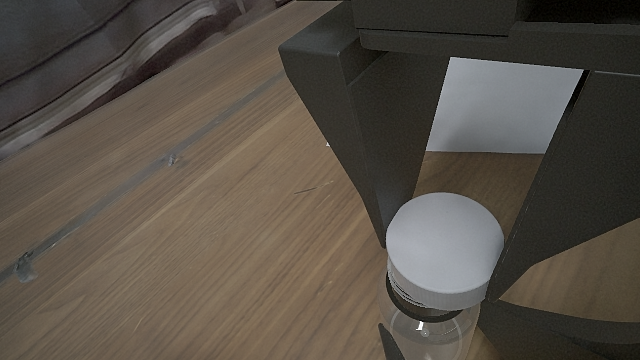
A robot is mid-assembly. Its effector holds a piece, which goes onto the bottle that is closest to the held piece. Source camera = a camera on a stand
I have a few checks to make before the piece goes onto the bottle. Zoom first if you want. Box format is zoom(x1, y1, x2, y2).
zoom(330, 120, 570, 360)
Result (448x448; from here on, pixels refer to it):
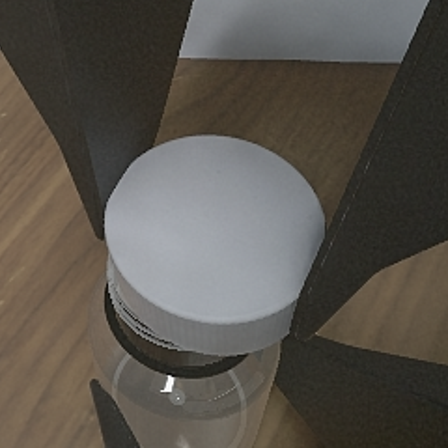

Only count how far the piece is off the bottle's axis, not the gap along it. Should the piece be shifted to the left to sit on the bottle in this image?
Yes

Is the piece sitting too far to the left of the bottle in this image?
No

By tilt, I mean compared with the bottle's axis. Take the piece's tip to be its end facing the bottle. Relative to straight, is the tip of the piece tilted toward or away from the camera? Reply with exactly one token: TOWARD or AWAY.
AWAY

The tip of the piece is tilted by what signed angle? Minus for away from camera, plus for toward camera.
-8°

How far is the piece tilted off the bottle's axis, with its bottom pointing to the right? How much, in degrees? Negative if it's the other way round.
3

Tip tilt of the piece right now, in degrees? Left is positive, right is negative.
-3°

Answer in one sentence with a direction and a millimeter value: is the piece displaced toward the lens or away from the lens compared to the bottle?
It is displaced 7.3 mm toward the lens.

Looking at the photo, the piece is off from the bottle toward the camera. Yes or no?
Yes

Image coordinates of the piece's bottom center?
[212, 265]

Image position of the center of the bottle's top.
[181, 264]

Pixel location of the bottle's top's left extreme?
[107, 254]

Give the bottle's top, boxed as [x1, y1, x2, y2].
[107, 205, 260, 335]

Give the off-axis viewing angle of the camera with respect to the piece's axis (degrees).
24

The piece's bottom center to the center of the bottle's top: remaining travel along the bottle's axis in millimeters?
13.5 mm

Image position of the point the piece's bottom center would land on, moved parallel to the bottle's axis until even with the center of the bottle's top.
[209, 298]
